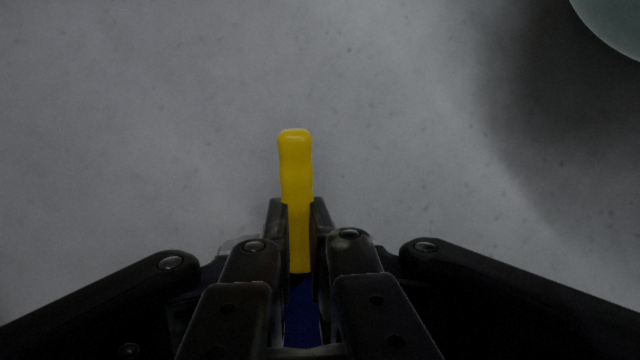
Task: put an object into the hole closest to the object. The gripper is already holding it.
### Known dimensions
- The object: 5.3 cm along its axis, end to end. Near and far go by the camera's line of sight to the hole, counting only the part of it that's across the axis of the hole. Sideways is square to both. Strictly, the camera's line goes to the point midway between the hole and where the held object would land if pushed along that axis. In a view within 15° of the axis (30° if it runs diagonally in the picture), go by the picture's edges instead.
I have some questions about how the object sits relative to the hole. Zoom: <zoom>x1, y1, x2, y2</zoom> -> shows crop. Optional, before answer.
<zoom>190, 130, 380, 320</zoom>
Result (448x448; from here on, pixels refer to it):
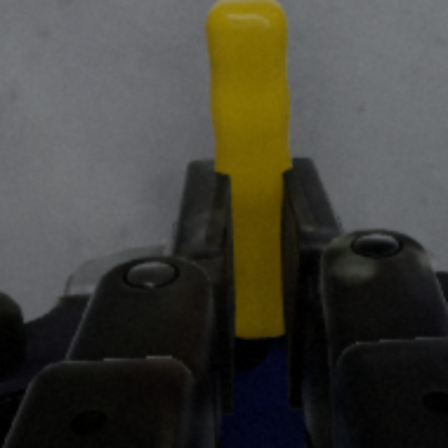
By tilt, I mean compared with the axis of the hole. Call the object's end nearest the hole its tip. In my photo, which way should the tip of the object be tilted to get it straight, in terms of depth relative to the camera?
Away from the camera
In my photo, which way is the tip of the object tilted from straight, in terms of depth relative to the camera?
Toward the camera
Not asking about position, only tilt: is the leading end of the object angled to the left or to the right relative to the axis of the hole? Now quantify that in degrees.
17.2° left
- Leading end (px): (260,325)
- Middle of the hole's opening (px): (226,340)
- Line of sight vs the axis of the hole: 48.4°
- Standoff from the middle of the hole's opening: 1.5 mm
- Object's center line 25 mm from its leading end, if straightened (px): (211,205)
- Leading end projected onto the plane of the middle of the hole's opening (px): (263,332)
